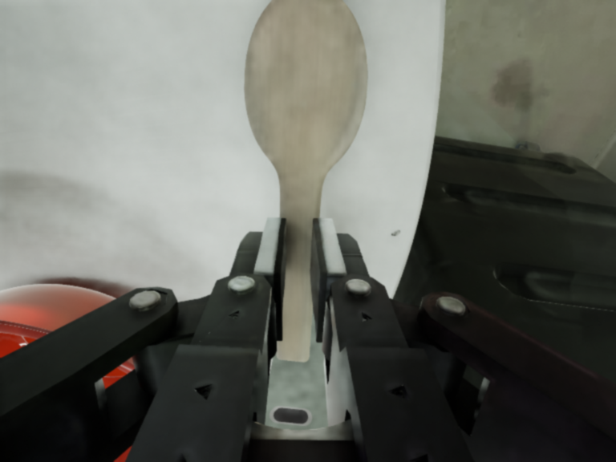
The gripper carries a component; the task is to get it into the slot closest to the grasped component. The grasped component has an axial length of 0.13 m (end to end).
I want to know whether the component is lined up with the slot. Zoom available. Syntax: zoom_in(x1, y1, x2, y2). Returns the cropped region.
zoom_in(220, 250, 420, 450)
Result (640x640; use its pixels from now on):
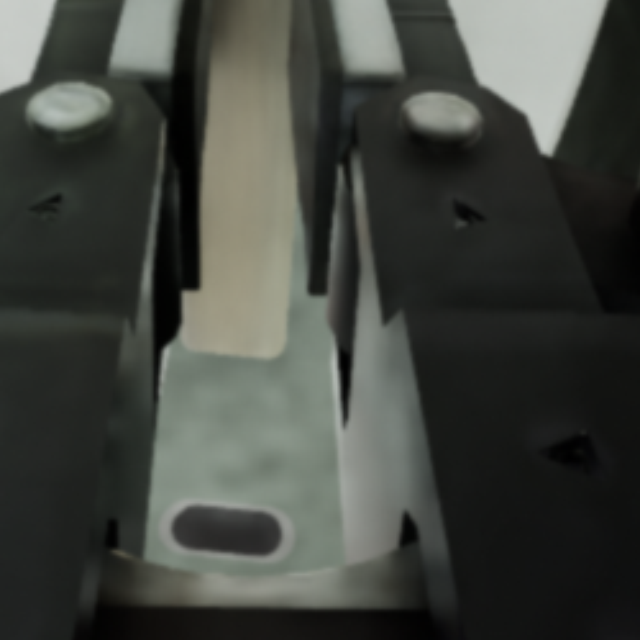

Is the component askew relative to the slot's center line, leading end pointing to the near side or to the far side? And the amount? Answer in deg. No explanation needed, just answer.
5° to the near side

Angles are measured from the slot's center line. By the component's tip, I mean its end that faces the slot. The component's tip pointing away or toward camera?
toward

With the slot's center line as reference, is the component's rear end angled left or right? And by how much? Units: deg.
1° right

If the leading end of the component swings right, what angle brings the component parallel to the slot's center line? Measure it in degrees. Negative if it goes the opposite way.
1

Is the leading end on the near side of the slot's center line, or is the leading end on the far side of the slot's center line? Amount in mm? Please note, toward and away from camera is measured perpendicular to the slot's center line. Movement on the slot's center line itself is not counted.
13.5 mm to the far side

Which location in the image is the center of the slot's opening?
[226, 530]

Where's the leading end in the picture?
[232, 345]

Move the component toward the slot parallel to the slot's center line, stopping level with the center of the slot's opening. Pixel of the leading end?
[231, 434]

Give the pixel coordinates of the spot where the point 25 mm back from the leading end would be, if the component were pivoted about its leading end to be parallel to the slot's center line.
[234, 220]

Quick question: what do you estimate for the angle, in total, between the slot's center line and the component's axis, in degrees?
5
